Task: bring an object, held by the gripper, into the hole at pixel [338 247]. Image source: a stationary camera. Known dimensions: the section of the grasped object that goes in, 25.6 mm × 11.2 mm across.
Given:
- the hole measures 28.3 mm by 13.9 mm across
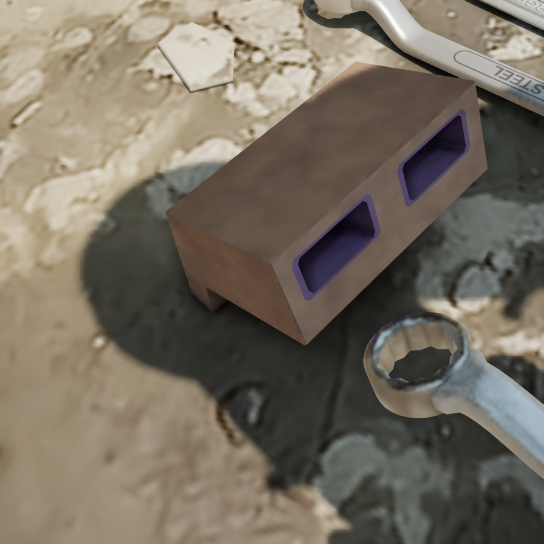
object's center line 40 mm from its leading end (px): (522, 410)
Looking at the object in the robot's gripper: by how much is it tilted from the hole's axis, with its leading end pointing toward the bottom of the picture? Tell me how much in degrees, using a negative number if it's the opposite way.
3
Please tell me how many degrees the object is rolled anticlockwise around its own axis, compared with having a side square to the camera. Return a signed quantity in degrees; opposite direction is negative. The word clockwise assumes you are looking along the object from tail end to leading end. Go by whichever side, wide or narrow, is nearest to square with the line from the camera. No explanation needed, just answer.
-30
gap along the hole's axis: 26.6 mm
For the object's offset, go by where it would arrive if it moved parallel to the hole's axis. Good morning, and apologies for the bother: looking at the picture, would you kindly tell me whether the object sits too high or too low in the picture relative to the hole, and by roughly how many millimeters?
Too low, by 18.5 mm
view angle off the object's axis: 53 degrees
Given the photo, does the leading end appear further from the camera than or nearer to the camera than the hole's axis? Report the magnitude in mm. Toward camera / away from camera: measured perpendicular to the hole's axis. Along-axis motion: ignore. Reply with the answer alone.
nearer, 0.3 mm
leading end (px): (380, 344)
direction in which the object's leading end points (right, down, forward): [-0.63, -0.26, 0.73]
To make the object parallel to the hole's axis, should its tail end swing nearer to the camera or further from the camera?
further
